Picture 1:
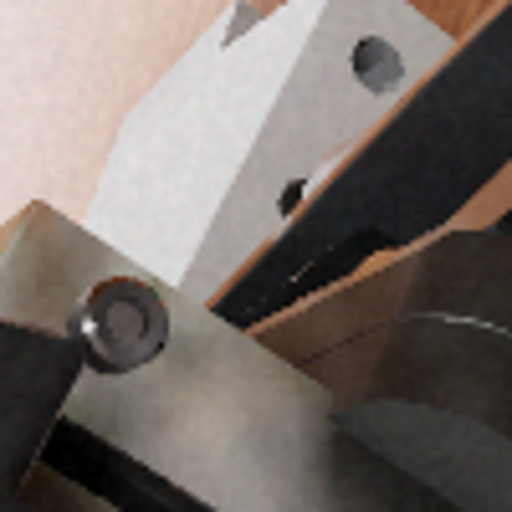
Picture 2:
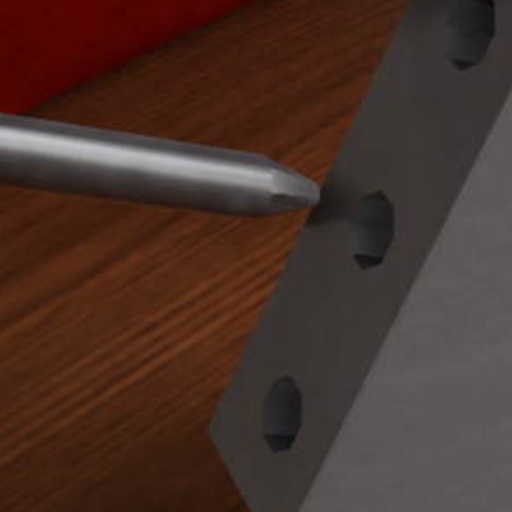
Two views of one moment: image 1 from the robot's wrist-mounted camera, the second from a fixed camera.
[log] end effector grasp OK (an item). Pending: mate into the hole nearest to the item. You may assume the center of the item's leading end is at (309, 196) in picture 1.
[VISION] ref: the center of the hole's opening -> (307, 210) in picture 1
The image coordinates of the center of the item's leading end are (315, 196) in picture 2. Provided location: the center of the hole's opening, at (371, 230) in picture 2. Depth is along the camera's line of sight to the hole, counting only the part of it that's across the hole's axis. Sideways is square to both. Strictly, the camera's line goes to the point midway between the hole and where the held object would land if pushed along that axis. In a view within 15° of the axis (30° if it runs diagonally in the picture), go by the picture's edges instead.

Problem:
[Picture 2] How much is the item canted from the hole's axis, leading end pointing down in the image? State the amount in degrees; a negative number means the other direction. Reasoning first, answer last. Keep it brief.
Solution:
Leading end at (315, 196)
30 mm back along its center line: (54, 158)
If it were straight, that would be at (55, 150)
The difference has a component of 8.0 px down in the image
At about 10.25 px/mm, that's 8.0 / 10.25 = 0.8 mm
Its rear end leans asin(0.8 / 30) = 2° that way, so its leading end points up in the image
=> -2
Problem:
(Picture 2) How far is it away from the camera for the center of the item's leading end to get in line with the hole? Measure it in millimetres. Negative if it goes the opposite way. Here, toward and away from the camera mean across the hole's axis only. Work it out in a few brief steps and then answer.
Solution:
Picture 2: leading end at (315, 196), hole at (371, 230)
Picture 1: leading end at (309, 196), hole at (307, 210)
Let g be the gap along the axis, d the offset away from picture 2's camera, and s the offset downward in picture 2
s ≈ -2.7 mm
In picture 2 it looks 6.6 mm out along the axis: 0.83 g + 0.56 d = 6.6
In picture 1 it looks -1.5 mm across the axis (down is positive): 0.53 d - 0.85 s = -1.5
Solving: g = 12.8 mm, d = -7.2 mm
=> 7.2
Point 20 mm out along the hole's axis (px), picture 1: (384, 168)
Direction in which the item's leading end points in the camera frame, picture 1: [-0.56, 0.36, 0.75]
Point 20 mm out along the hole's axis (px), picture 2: (221, 205)
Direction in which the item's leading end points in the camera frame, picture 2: [0.76, 0.13, 0.64]
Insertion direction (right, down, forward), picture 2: [0.75, 0.16, 0.64]
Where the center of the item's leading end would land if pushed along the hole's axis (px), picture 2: (410, 212)
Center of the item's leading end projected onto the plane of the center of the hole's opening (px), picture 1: (262, 222)
